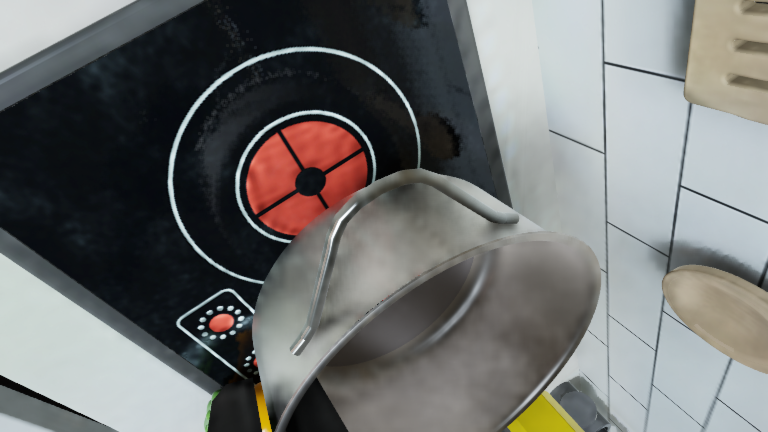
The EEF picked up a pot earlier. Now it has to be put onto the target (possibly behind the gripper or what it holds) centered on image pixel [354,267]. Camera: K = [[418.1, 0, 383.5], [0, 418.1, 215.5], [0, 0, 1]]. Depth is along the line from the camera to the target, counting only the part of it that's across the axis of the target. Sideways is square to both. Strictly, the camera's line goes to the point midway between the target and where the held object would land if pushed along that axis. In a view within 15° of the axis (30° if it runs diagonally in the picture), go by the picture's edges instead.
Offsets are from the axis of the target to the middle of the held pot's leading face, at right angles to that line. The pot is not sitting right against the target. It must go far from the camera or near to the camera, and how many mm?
Far from the camera, by 20 mm.
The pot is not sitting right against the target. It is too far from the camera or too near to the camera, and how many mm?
Too near to the camera, by 20 mm.
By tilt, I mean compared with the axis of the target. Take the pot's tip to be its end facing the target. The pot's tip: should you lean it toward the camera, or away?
away
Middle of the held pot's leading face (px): (384, 285)
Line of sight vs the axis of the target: 43°
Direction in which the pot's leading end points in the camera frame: [-0.46, -0.52, 0.72]
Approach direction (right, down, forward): [-0.44, -0.48, 0.76]
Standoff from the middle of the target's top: 4.0 cm
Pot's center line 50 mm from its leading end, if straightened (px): (452, 379)
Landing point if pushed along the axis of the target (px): (347, 235)
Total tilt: 4°
